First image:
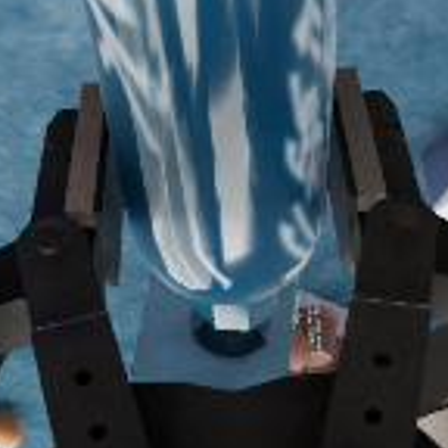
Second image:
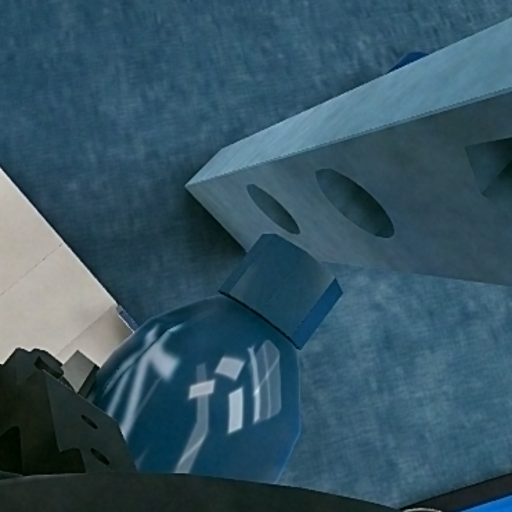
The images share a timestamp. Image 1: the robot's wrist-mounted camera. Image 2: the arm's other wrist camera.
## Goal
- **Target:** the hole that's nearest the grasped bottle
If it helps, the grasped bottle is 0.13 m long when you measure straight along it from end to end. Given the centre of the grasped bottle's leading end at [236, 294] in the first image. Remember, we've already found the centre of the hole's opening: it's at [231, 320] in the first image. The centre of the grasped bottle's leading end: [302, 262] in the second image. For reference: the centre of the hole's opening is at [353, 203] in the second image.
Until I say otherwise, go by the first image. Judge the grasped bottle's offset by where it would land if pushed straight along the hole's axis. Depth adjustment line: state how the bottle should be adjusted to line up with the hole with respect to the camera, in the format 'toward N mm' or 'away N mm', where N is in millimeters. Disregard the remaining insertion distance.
away 3.4 mm
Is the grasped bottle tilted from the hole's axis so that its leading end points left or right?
right
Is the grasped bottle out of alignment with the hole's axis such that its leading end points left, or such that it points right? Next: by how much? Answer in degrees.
right, 6°
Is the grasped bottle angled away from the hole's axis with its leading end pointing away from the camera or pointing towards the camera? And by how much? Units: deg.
away, 2°
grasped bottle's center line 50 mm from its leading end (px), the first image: [227, 170]
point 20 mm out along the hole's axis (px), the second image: [295, 265]
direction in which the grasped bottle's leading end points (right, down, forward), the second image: [0.61, -0.77, 0.17]
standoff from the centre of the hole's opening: 19.0 mm
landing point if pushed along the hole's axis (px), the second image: [359, 201]
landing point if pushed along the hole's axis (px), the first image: [231, 331]
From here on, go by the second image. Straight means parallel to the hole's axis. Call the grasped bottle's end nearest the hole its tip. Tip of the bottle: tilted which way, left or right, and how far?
6° to the left
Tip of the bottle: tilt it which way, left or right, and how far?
6° to the right
